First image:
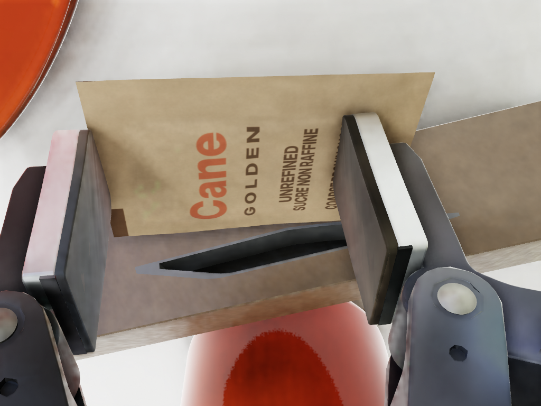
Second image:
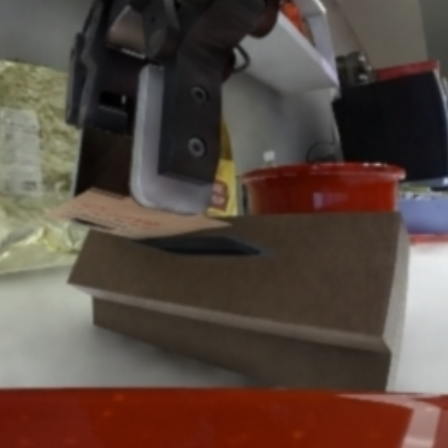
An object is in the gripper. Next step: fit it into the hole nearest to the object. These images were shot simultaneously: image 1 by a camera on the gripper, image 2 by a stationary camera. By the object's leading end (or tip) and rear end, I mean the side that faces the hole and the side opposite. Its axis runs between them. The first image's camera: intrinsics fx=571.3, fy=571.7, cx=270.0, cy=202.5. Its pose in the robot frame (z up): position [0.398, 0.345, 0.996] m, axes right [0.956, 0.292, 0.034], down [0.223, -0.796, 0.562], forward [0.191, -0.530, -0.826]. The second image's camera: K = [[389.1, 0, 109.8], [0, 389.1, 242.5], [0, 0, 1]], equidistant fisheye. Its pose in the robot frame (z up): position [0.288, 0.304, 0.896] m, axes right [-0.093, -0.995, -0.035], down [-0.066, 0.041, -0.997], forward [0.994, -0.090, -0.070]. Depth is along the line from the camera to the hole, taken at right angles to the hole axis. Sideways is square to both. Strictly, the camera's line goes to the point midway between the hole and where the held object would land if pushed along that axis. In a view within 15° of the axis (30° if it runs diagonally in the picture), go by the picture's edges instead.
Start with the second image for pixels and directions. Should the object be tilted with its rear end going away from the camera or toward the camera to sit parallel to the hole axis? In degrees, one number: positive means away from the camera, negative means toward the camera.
-8

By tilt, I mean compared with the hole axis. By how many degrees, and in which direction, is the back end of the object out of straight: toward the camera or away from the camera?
8°, away from the camera

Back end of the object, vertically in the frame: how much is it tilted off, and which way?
20°, down

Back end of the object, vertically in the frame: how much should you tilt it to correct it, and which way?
20°, up

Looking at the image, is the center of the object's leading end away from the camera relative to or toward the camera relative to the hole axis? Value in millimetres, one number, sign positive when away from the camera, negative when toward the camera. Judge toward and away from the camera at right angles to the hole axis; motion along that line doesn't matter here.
-7
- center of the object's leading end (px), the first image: [254, 226]
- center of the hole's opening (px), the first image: [292, 243]
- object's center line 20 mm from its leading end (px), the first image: [257, 165]
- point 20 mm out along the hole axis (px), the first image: [279, 212]
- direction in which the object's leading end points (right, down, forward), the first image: [-0.05, 0.66, 0.75]
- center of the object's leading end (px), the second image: [176, 233]
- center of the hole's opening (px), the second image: [184, 245]
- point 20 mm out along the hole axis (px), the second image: [150, 220]
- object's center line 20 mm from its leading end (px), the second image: [124, 221]
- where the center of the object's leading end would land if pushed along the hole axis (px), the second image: [196, 249]
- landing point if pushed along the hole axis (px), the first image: [264, 244]

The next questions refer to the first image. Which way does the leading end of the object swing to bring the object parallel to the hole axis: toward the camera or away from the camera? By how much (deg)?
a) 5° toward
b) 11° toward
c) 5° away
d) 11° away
d
